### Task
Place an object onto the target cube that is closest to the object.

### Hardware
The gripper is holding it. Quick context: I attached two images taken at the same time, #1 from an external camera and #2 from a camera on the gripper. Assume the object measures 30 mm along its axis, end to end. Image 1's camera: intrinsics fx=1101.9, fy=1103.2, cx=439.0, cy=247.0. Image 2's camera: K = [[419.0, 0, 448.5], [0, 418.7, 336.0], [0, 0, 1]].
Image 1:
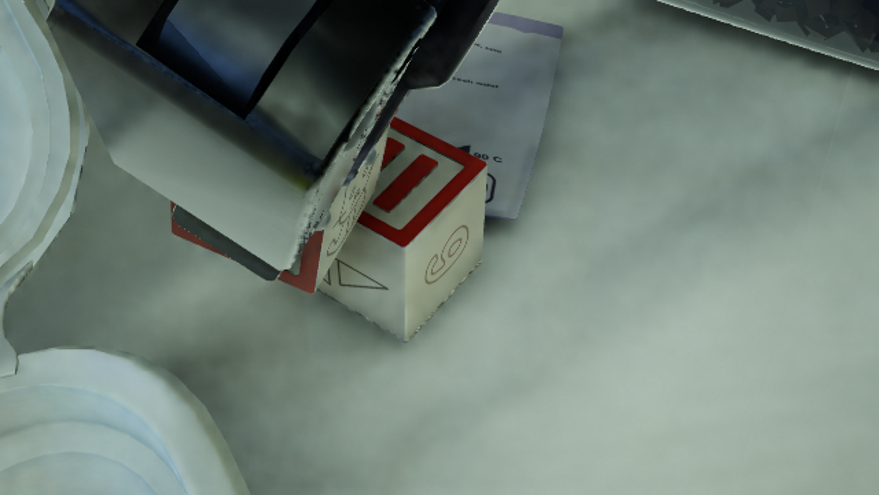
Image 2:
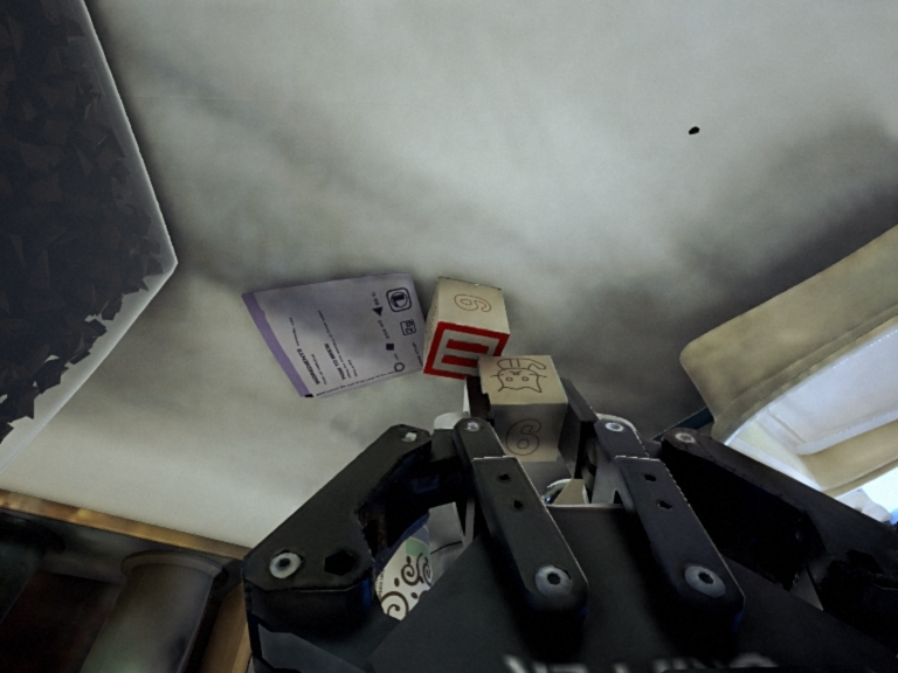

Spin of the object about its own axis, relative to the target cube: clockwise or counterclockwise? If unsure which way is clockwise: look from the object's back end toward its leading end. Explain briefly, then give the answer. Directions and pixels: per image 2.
Across its leading end, its midline runs from [476, 384] to [546, 383]
Matched to the target cube, that would run from [477, 377] to [544, 390]
So it's rolled about 15° counterclockwise
Answer: Counterclockwise

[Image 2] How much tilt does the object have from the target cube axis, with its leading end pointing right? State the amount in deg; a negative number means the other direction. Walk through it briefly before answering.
Leading end at [511, 384]
30 mm back along its center line: [523, 434]
If it were straight, that would be at [521, 444]
The difference has a component of 2.1 px right
At about 2.73 px/mm, that's 2.1 / 2.73 = 0.8 mm
Its back end leans asin(0.8 / 30) = 2° that way, so its leading end points left
Answer: -2

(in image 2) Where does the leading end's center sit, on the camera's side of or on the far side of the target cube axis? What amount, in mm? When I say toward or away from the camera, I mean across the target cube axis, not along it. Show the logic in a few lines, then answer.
Image 2: leading end at [511, 384], target cube at [464, 355]
Image 1: leading end at [277, 209], target cube at [389, 172]
Let g be the gap along the axis, d the offset away from image 2's camera, and s the offset to the right in image 2
s ≈ 17.6 mm
In image 2 it looks 13.6 mm out along the axis: 0.69 g + 0.72 d - 0.05 s = 13.6
In image 1 it looks -21.8 mm across the axis (right is positive): -0.96 d - 0.27 s = -21.8
Solving: g = 2.5 mm, d = 17.8 mm
Answer: 17.8 mm to the far side

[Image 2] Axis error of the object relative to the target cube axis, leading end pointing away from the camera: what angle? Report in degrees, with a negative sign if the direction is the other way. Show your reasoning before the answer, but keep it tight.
If it were straight, the object would be seen about 48° from end-on
It's seen about 39° from end-on
Its back end leans 48 - 39 = 9° towards the camera, so its leading end points away from the camera
Answer: 9
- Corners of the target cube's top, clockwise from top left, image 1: [286, 182], [375, 104], [489, 162], [405, 248]
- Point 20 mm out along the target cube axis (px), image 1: [387, 97]
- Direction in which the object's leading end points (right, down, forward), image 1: [-0.18, 0.60, 0.78]
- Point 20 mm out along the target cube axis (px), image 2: [467, 392]
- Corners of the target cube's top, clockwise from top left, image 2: [438, 321], [511, 334], [488, 384], [422, 374]
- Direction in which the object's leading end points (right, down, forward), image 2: [-0.02, -0.52, 0.85]
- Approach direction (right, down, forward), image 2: [-0.02, -0.66, 0.75]
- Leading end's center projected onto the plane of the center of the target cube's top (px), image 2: [510, 379]
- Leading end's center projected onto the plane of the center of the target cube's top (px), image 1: [278, 218]
